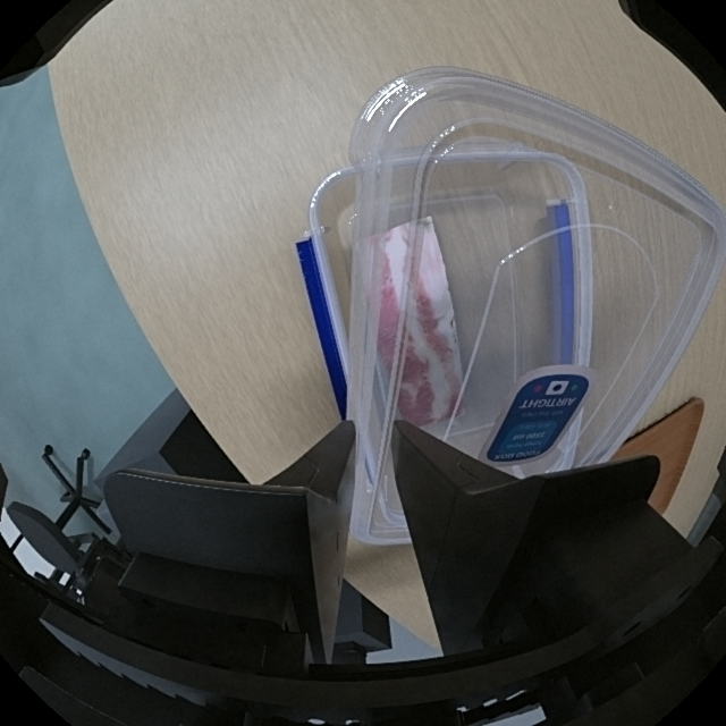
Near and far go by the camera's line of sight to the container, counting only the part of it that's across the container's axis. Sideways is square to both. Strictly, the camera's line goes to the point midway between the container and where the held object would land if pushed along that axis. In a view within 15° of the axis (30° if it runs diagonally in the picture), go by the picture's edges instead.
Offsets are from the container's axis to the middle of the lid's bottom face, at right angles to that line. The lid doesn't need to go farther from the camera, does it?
No, it doesn't.
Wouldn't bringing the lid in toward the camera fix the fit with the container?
Yes
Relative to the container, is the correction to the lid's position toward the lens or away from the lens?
Toward the lens
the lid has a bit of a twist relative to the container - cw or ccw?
cw
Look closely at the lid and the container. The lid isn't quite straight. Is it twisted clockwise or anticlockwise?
clockwise
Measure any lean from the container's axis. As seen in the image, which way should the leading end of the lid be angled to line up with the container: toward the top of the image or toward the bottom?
bottom
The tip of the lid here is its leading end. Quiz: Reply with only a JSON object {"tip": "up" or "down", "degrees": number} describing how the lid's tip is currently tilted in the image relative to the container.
{"tip": "up", "degrees": 11}
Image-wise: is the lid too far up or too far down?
Too far up
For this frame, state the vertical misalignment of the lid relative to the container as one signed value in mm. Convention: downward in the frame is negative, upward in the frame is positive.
+2.4 mm
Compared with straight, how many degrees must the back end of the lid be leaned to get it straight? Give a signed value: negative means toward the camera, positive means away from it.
-11°
